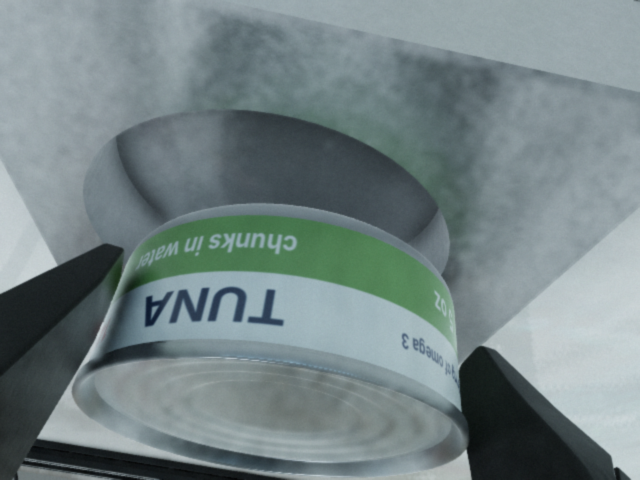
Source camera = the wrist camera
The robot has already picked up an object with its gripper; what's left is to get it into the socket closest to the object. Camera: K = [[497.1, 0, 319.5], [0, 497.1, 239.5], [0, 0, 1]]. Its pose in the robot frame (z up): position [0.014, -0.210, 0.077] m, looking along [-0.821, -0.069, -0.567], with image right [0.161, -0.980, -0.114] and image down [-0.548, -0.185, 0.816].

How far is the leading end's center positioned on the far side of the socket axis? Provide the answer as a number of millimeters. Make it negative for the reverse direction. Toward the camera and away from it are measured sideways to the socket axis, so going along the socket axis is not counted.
16.2
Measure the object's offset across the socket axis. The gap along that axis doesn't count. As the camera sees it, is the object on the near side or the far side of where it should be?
the far side
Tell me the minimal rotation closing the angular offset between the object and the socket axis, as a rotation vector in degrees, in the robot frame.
[-1, -1, 0]
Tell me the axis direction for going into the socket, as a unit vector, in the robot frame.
[0.00, 0.00, -1.00]
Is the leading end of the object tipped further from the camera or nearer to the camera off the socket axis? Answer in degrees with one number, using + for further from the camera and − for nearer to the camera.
1
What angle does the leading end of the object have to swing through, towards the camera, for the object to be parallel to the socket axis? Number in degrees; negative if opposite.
1
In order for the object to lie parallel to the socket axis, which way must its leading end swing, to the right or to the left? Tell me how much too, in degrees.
right, 1°
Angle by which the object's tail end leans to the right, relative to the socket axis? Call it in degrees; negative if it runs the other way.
1
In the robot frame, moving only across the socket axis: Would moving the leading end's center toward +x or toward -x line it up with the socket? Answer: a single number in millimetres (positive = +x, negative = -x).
16.1
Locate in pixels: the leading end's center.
[291, 298]
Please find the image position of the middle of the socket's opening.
[266, 249]
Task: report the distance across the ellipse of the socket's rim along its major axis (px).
372 px
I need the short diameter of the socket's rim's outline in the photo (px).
208 px
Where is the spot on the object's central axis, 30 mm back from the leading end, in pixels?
[274, 412]
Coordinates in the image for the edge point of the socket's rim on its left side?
[87, 216]
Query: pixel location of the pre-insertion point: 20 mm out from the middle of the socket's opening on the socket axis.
[250, 324]
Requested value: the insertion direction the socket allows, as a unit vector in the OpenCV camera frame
[0.11, -0.82, 0.57]
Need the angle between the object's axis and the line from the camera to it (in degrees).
61°
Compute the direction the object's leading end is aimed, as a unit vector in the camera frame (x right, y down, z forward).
[0.10, -0.80, 0.59]
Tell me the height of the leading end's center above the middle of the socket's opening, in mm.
3.6 mm
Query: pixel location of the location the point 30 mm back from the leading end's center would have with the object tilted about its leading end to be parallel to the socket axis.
[272, 412]
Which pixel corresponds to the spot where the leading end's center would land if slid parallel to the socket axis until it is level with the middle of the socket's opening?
[293, 286]
